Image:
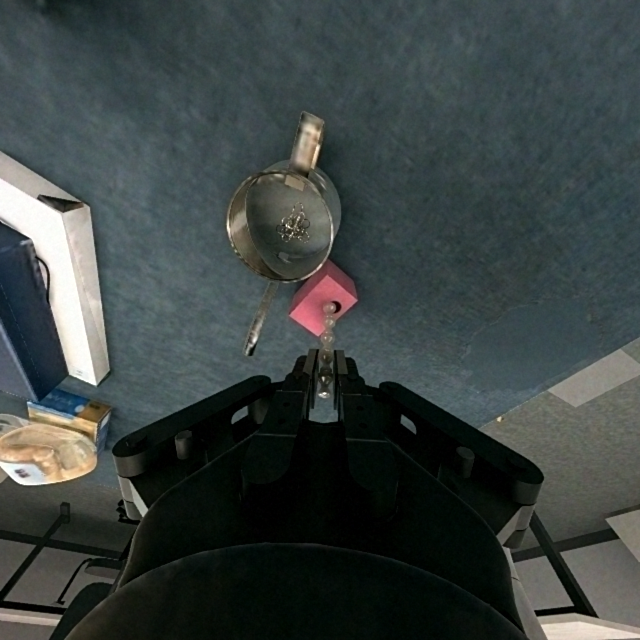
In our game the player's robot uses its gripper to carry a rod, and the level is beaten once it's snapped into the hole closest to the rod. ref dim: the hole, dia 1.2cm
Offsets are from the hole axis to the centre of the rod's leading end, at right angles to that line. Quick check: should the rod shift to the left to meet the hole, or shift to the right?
It should shift to the right.
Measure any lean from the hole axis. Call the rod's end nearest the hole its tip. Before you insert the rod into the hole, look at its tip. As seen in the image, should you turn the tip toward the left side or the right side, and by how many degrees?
The left side, 3 degrees
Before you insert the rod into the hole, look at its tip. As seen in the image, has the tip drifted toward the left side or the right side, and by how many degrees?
The right side, 3 degrees
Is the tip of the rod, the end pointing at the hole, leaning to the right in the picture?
Yes
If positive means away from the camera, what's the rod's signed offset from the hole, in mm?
-2.6 mm
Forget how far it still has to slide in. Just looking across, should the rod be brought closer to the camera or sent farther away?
farther away
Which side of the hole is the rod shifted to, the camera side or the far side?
The camera side, 2.6 mm.
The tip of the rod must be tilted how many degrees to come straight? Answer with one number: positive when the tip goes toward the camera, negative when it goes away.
-18°
